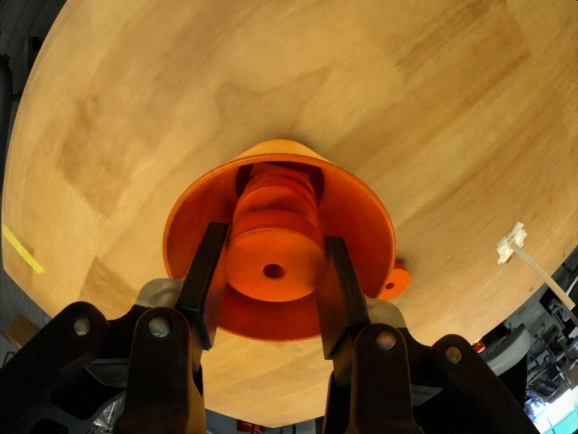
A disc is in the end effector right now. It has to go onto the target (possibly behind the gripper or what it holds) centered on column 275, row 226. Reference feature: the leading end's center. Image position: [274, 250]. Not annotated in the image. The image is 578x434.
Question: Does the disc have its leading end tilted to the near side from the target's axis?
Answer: yes
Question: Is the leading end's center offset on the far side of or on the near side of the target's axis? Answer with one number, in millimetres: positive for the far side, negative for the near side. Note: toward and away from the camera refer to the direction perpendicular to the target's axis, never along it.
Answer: -0.1
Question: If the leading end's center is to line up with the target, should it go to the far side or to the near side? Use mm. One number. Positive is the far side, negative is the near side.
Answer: +0.1
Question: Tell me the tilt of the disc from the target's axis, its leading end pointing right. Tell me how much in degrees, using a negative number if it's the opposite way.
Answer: +1
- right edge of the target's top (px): [318, 228]
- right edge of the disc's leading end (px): [324, 252]
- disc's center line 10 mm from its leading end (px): [273, 271]
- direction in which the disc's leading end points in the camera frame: [0.00, -0.59, 0.81]
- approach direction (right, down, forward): [-0.03, -0.47, 0.88]
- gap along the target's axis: 17.4 mm
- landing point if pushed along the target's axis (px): [275, 226]
